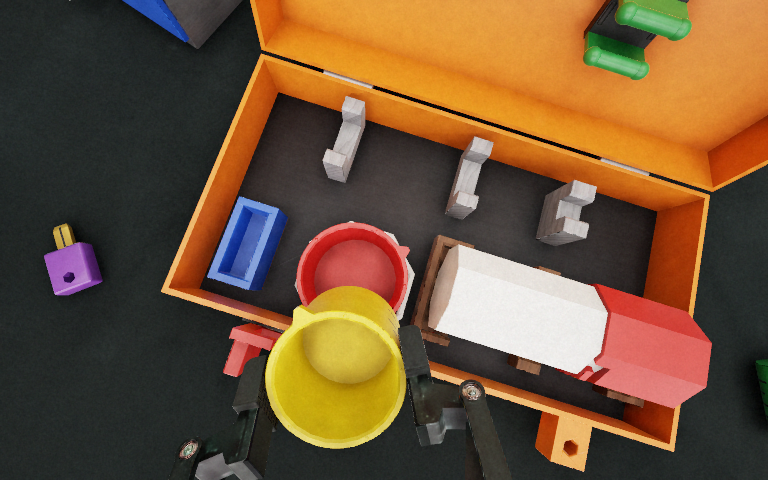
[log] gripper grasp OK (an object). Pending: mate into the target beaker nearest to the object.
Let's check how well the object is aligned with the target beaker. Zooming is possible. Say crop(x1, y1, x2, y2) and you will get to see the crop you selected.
crop(160, 60, 580, 480)
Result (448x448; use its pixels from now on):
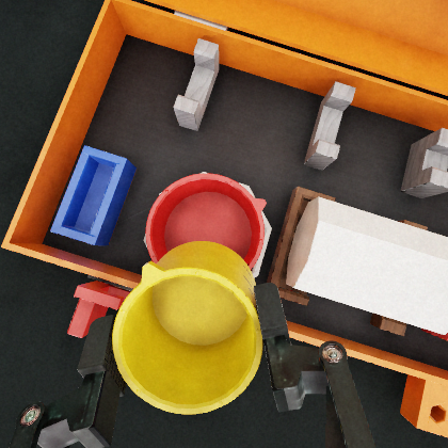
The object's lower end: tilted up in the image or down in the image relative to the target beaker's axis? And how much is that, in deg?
Up, 13°
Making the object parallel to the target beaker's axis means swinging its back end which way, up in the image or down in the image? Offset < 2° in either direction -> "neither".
Up
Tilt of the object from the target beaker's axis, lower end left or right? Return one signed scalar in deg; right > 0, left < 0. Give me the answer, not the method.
3
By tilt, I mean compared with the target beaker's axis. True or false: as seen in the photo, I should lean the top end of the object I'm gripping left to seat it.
False
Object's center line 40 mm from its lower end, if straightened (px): (196, 310)
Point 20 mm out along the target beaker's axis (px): (203, 228)
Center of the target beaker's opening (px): (205, 231)
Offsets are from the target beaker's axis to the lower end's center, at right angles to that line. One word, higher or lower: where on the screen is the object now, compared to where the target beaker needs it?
lower
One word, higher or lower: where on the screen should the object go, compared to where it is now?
higher
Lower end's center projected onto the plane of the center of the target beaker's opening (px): (202, 292)
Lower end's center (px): (202, 294)
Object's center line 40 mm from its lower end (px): (188, 337)
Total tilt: 13°
